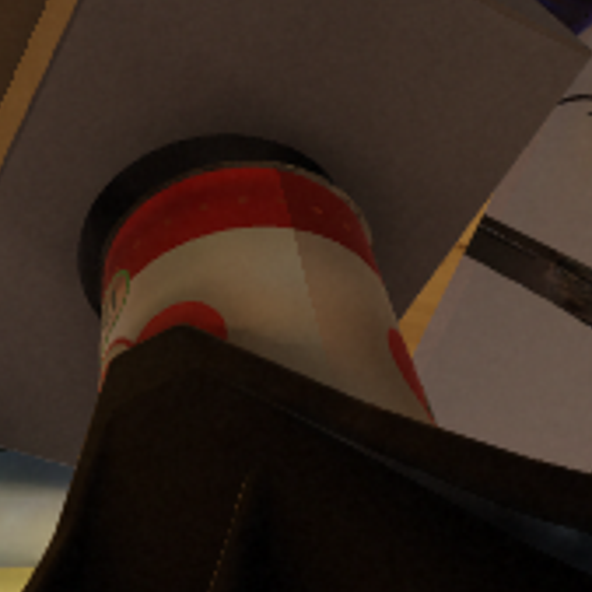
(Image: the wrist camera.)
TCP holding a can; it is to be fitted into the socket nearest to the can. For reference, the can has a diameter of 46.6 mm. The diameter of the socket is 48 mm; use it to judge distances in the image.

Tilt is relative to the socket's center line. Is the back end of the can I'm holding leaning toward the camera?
No.

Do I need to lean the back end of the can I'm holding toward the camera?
Yes.

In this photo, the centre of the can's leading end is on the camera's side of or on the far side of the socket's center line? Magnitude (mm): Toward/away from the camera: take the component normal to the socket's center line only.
0.6 mm to the far side

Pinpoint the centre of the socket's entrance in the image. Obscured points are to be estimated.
(219, 258)

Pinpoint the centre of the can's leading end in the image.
(238, 276)

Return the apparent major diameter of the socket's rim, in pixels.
281

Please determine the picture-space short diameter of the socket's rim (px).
229

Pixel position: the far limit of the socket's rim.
(237, 363)

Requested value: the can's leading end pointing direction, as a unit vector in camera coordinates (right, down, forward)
[-0.12, -0.54, 0.83]

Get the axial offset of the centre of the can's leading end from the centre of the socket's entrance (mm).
5.2

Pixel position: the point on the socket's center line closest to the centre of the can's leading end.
(222, 276)

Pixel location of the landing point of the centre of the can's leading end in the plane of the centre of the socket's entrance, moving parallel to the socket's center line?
(235, 258)
